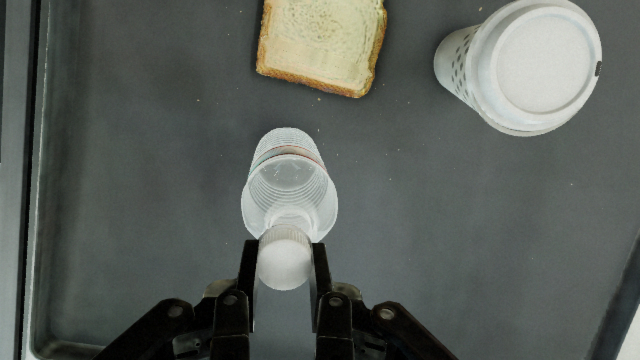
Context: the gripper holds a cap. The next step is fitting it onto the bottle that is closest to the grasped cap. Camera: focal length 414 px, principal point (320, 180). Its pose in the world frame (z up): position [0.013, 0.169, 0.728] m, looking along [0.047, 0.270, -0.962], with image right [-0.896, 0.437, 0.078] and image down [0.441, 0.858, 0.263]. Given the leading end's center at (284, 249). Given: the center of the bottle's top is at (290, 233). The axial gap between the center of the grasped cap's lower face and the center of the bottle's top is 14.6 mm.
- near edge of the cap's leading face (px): (283, 223)
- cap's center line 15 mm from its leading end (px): (284, 264)
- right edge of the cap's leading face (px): (312, 248)
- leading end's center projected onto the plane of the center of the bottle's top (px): (284, 237)
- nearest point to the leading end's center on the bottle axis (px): (291, 245)
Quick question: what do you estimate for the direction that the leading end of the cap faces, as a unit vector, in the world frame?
[0.00, -0.03, -1.00]
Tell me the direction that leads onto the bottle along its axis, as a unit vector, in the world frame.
[0.00, 0.00, -1.00]
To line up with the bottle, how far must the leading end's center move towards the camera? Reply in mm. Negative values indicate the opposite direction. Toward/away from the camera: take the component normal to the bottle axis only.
2.0
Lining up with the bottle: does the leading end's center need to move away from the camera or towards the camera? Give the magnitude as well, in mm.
towards, 2.0 mm
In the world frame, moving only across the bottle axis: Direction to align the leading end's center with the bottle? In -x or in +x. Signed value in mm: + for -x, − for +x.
4.0
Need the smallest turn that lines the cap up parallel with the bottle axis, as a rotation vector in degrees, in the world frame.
[2, 0, 0]
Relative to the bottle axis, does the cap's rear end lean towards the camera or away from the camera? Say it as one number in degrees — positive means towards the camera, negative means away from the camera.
-2
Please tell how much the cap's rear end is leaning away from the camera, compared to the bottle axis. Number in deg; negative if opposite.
2
